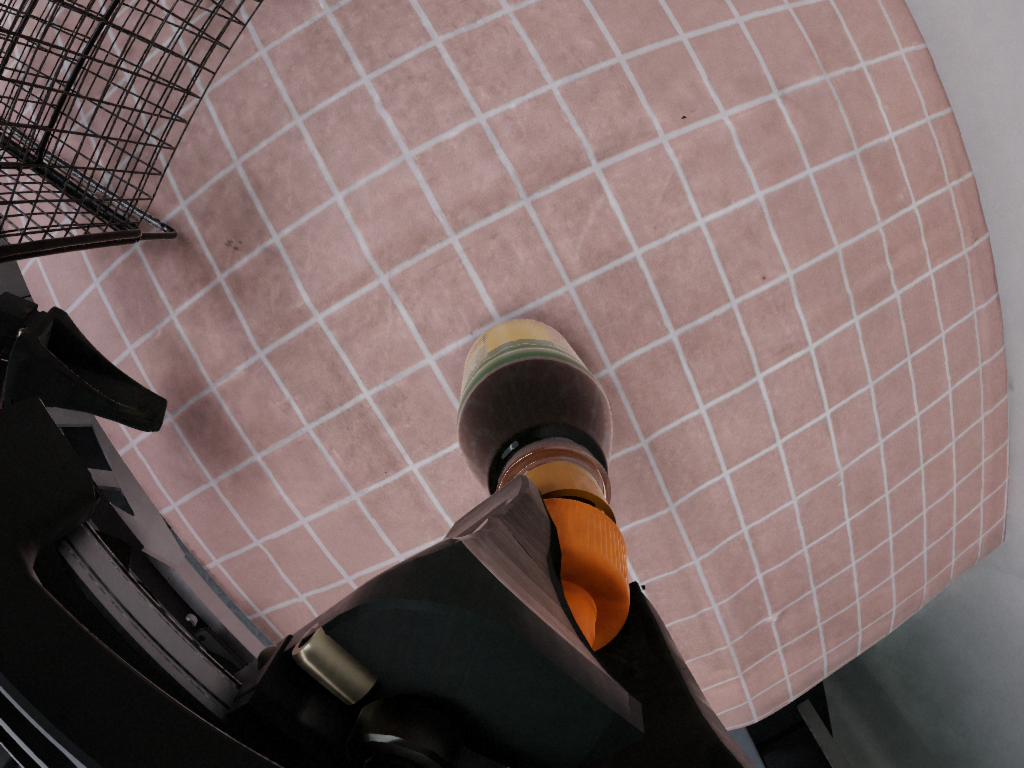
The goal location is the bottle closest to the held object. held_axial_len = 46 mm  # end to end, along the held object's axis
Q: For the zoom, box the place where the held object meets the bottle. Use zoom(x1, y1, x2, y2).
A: zoom(420, 490, 630, 700)
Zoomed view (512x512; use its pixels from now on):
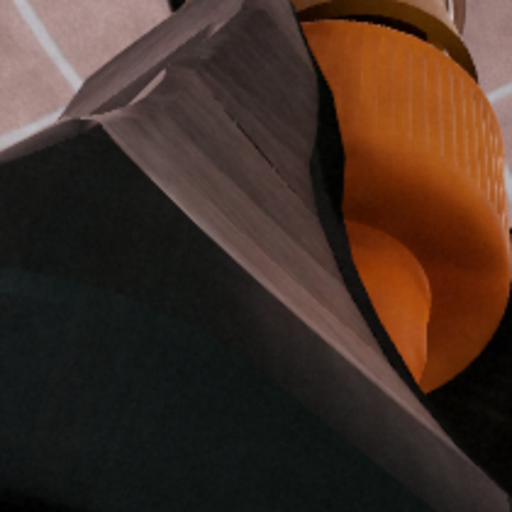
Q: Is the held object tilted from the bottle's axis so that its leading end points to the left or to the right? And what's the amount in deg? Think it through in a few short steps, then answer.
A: Leading end at [337, 162]
10 mm back along its center line: [331, 226]
If it were straight, that would be at [352, 228]
The difference has a component of 19.4 px to the left
At about 11.54 px/mm, that's 19.4 / 11.54 = 1.7 mm
Its rear end leans asin(1.7 / 10) = 10° that way, so its leading end points to the right
So: Right, 10°
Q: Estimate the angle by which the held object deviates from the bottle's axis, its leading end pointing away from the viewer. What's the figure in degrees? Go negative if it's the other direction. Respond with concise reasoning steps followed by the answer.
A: Leading end at [337, 162]
10 mm back along its center line: [331, 226]
If it were straight, that would be at [352, 228]
The difference has a component of 5.2 px toward the viewer
At about 8.69 px/mm, that's 5.2 / 8.69 = 0.6 mm
Its rear end leans asin(0.6 / 10) = 3° that way, so its leading end points away from the viewer
So: 3
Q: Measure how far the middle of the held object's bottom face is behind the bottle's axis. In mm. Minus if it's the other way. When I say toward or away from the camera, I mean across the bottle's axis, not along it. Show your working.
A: Leading end at [337, 162], bottle at [351, 111]
Gap along the axis ≈ 5.2 mm
Pushed straight on, it lands at [329, 132]
Its miss has a component of 14.7 px away from the viewer
Scale that way ≈ 8.37 px/mm
Offset = 14.7 / 8.37 = 1.8 mm
So: 1.8
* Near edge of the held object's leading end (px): [302, 19]
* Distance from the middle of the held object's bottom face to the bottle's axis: 3.1 mm
